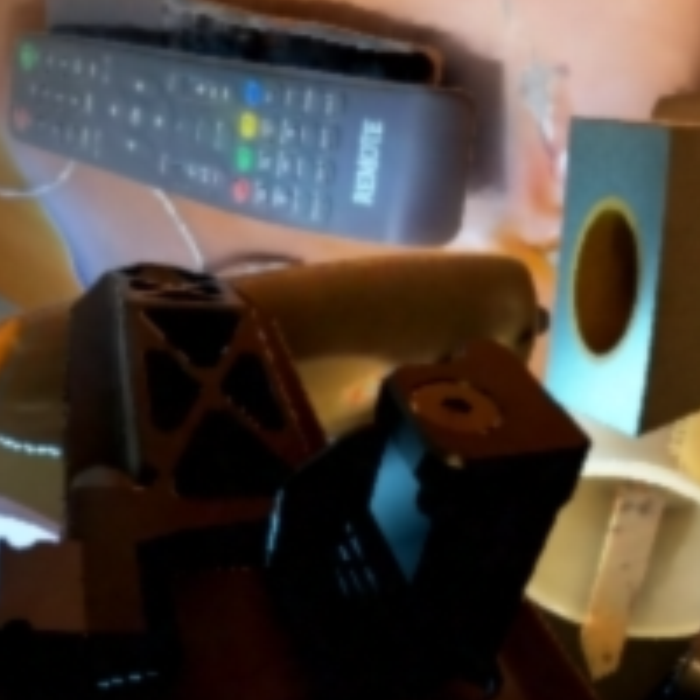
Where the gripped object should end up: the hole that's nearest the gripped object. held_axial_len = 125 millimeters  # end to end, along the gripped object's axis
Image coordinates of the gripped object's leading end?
[541, 319]
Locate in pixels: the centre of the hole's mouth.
[605, 283]
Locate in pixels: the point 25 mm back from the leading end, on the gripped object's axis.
[456, 334]
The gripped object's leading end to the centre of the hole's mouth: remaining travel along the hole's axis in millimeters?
24.7 mm
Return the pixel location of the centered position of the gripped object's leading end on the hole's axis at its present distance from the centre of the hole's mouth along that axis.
[535, 295]
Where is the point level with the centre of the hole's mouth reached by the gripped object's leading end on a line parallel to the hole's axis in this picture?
[610, 305]
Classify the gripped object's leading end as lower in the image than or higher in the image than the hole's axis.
Lower
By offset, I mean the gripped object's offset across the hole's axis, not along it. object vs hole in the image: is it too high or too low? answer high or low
low
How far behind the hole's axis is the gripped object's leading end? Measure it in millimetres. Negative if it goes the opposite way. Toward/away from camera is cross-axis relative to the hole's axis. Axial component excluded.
-0.6
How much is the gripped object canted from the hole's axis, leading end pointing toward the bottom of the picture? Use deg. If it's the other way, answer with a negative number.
0
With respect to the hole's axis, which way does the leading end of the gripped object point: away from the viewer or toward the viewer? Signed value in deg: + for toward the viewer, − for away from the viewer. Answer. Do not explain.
0
